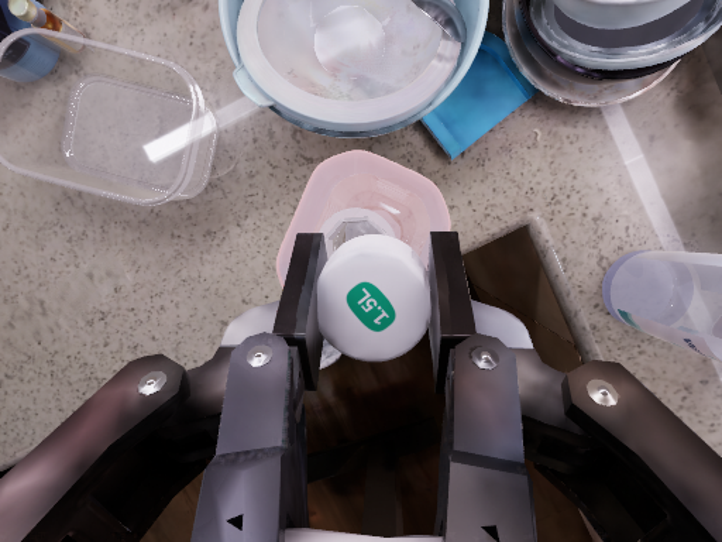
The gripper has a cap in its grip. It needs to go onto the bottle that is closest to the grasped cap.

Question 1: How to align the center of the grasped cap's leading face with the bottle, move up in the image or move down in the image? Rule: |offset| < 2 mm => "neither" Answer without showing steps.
Up

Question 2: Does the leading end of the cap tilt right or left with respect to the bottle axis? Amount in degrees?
2° right

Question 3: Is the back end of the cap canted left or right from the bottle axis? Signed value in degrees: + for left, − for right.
2

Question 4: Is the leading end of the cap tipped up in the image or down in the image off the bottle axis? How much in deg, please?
7° up

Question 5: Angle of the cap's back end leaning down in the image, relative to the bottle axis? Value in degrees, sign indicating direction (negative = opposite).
7

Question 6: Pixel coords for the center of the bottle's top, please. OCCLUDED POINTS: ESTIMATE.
(356, 250)

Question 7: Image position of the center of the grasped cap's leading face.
(375, 286)

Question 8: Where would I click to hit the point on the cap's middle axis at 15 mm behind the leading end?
(372, 301)

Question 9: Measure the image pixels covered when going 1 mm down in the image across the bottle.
2.8

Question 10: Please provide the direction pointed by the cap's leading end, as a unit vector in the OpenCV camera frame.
[0.07, -0.21, 0.97]

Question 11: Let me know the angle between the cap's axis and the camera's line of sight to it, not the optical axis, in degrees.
14

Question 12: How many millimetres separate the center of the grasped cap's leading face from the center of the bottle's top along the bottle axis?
Can't tell exactly when looking along the axis: probably 18 to 34 mm. A side view would help.

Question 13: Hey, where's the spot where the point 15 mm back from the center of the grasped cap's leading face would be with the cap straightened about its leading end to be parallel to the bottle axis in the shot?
(374, 294)

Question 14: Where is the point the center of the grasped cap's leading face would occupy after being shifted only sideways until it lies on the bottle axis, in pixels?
(350, 254)

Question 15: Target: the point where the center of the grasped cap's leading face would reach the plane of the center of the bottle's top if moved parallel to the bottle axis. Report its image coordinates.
(376, 276)

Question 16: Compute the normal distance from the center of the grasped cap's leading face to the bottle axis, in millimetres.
11.8

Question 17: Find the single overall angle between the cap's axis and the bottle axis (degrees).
7
